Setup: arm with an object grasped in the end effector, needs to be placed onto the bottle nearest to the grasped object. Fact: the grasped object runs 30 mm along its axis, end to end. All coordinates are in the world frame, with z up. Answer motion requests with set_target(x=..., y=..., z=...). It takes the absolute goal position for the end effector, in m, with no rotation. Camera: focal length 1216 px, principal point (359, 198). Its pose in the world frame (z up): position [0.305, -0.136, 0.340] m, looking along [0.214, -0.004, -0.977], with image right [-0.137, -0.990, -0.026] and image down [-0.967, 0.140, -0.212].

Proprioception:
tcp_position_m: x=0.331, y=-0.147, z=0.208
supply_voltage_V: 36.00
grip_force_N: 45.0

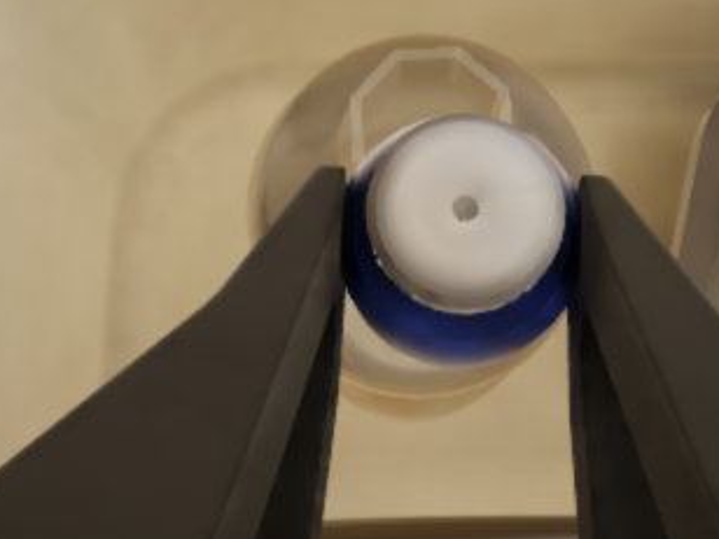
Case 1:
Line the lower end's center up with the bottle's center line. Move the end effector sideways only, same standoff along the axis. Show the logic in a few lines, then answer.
Now at x=0.331, y=-0.147, z=0.208
Move by x=0.017, y=0.000, z=0.000
x: 0.331 + 0.017 = 0.348
y: -0.147 + 0.000 = -0.147
z: 0.208 + 0.000 = 0.208
Answer: set_target(x=0.348, y=-0.147, z=0.208)
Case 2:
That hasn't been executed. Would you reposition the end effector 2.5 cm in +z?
set_target(x=0.331, y=-0.147, z=0.233)
